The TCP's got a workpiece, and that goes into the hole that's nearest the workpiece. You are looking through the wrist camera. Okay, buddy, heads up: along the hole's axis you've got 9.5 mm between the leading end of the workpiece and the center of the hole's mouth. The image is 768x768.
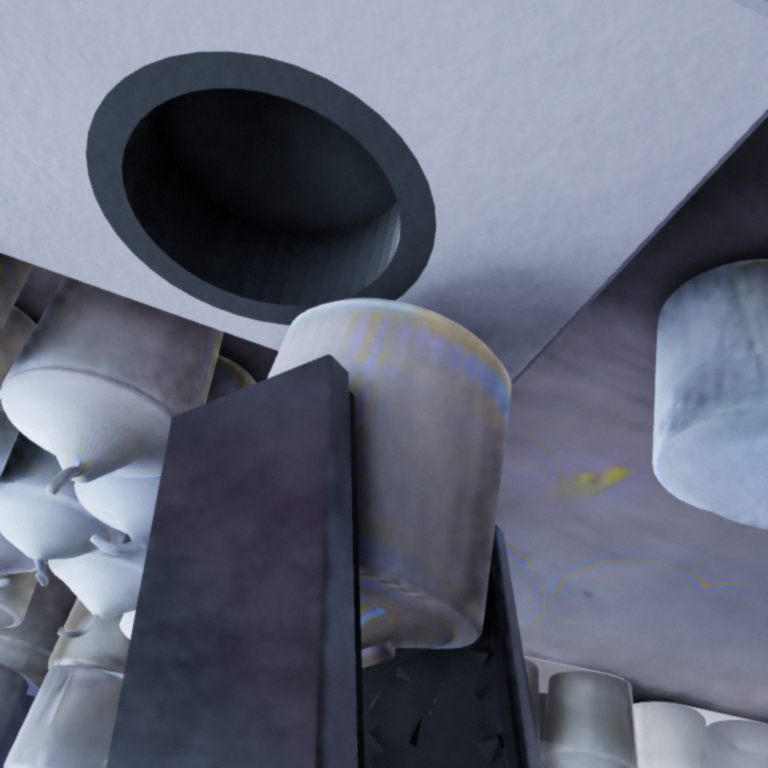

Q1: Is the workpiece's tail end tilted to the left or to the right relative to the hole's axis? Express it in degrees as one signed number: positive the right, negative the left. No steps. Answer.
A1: -4

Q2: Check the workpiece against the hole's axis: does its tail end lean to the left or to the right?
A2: left

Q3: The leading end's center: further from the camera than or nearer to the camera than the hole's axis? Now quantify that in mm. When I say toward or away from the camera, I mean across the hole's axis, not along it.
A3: further, 12.4 mm

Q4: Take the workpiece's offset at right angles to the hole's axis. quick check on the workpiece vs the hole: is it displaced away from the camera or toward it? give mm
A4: away from the camera, 12.4 mm

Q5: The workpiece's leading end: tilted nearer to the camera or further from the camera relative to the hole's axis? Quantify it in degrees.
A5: nearer, 8°

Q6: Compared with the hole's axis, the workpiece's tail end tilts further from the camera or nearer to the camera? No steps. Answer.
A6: further

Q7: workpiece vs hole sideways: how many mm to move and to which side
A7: 24.9 mm, left

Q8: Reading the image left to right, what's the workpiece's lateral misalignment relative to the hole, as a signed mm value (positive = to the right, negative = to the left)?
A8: +24.9 mm

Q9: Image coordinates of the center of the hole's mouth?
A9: [261, 211]

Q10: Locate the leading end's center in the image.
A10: [400, 358]

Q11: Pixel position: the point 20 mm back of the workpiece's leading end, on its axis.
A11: [364, 479]

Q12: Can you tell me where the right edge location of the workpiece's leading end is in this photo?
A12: [504, 393]

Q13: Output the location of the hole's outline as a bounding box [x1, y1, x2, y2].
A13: [122, 88, 399, 305]

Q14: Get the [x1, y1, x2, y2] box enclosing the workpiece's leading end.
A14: [294, 291, 510, 413]

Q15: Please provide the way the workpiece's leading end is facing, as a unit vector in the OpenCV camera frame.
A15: [0.26, -0.85, 0.46]

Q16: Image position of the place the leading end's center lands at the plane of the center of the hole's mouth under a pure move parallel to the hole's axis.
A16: [409, 310]

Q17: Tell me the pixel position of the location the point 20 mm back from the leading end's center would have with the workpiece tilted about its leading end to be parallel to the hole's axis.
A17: [379, 473]
